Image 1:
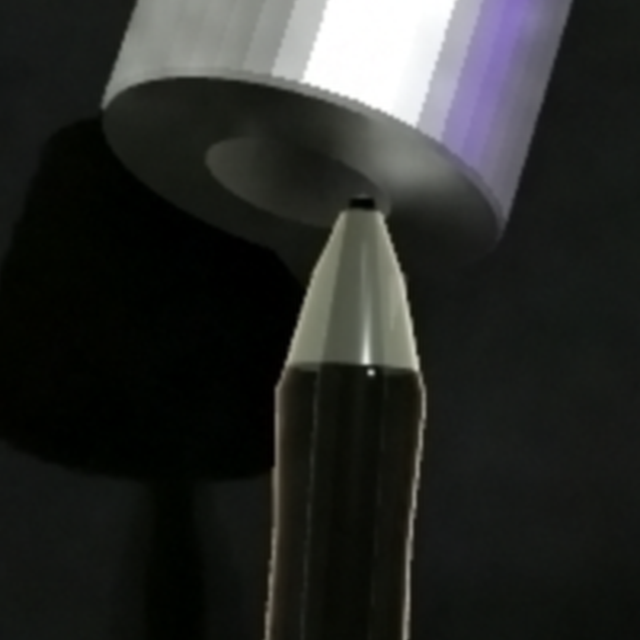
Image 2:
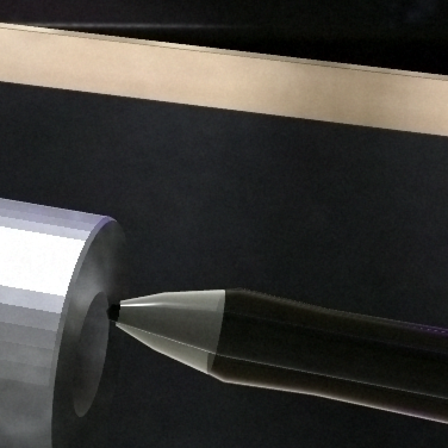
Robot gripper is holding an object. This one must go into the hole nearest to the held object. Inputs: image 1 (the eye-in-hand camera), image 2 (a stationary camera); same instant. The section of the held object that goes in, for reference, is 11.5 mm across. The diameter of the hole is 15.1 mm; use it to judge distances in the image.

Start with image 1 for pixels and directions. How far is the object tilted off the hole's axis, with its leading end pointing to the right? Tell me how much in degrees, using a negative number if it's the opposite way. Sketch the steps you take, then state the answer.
Leading end at (362, 193)
30 mm back along its center line: (338, 582)
If it were straight, that would be at (247, 562)
The difference has a component of 97.3 px to the right
At about 13.22 px/mm, that's 97.3 / 13.22 = 7.4 mm
Its rear end leans asin(7.4 / 30) = 14° that way, so its leading end points to the left
Answer: -14
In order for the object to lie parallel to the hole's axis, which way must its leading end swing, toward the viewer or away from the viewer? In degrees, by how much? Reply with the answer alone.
10° away
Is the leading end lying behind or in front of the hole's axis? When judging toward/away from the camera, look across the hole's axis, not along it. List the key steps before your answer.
Image 1: leading end at (362, 193), hole at (297, 185)
Image 2: leading end at (105, 311), hole at (91, 354)
Let g be the gap along the axis, d the offset away from image 1's camera, and s the offset to the right in image 1
s ≈ 5.0 mm
In image 1 it looks -0.9 mm out along the axis: 0.93 g + 0.37 d - 0.01 s = -0.9
In image 2 it looks -5.3 mm across the axis (down is positive): 0.84 d - 0.55 s = -5.3
Solving: g = 0.3 mm, d = -3.0 mm
Answer: in front
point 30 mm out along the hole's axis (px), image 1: (182, 543)
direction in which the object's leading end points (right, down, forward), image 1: [0.06, -1.00, -0.02]
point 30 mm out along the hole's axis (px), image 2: (334, 397)
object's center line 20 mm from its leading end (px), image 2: (268, 342)
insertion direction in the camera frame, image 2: [-0.96, -0.17, 0.21]
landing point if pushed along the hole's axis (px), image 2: (103, 311)
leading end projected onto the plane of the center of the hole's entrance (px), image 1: (363, 190)
